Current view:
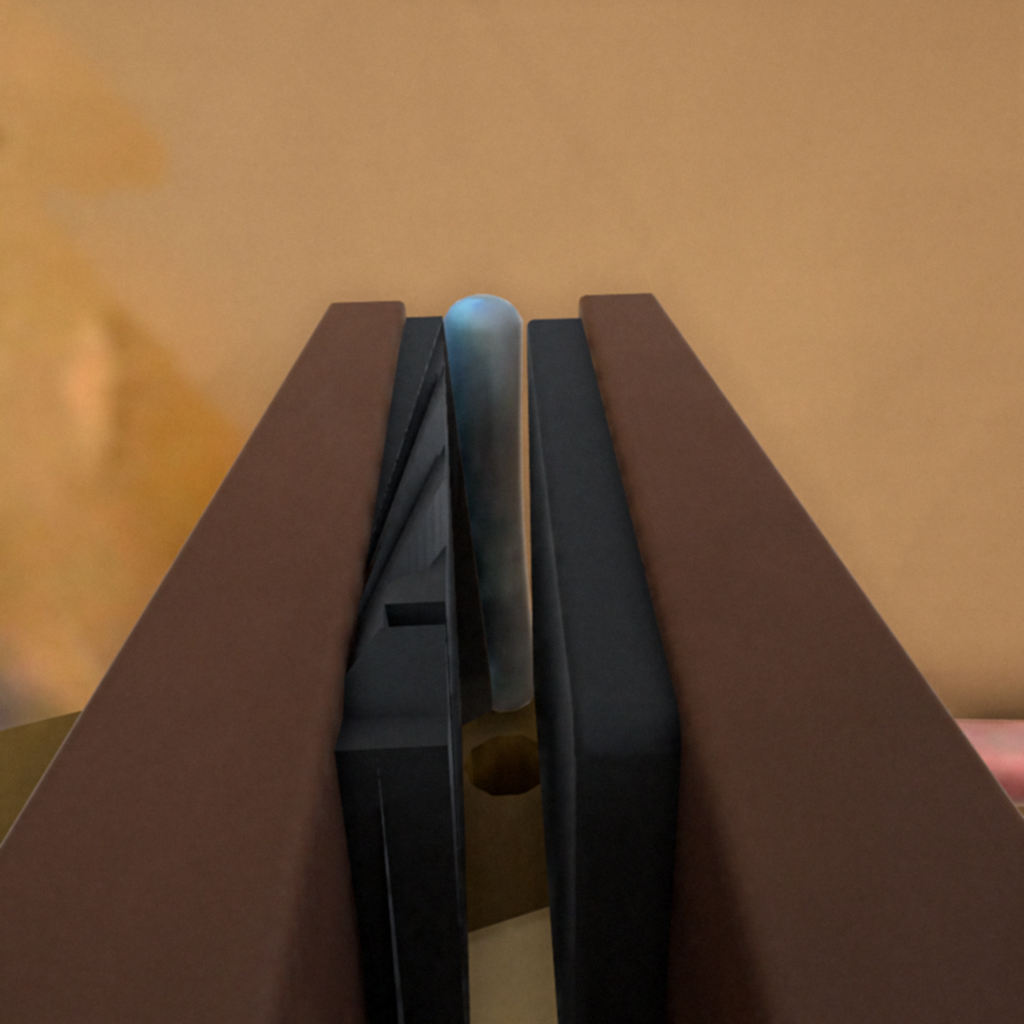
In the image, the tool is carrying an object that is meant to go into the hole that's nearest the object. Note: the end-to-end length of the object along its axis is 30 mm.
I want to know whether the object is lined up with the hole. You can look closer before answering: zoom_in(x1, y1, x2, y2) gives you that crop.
zoom_in(250, 260, 860, 870)
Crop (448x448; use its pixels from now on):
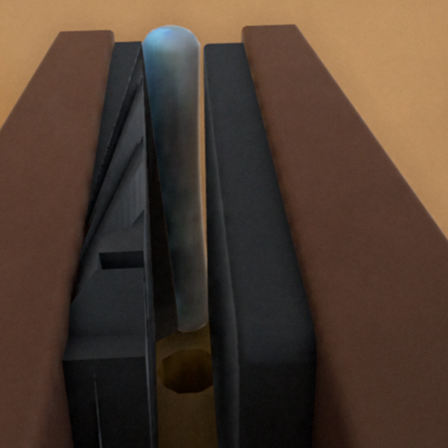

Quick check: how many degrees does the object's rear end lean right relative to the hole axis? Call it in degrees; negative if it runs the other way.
-1

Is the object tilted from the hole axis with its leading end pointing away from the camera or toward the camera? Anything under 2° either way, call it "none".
toward

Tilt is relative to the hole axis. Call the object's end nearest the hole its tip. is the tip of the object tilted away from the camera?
no

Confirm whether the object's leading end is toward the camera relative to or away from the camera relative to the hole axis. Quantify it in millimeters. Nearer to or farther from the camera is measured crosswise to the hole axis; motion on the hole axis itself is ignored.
5.1 mm away

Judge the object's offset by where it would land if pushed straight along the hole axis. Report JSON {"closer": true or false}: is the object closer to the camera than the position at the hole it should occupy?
{"closer": false}

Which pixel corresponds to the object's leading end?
x=188, y=323

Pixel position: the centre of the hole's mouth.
x=189, y=370

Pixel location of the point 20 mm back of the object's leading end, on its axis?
x=177, y=142

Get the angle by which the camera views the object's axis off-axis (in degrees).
50

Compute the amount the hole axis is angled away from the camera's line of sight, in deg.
43

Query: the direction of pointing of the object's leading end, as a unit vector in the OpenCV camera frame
[0.05, 0.86, 0.50]

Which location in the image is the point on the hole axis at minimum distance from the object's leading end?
x=189, y=362

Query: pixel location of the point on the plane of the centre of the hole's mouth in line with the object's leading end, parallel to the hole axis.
x=189, y=331

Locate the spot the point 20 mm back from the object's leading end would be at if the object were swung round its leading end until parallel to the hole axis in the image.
x=182, y=150
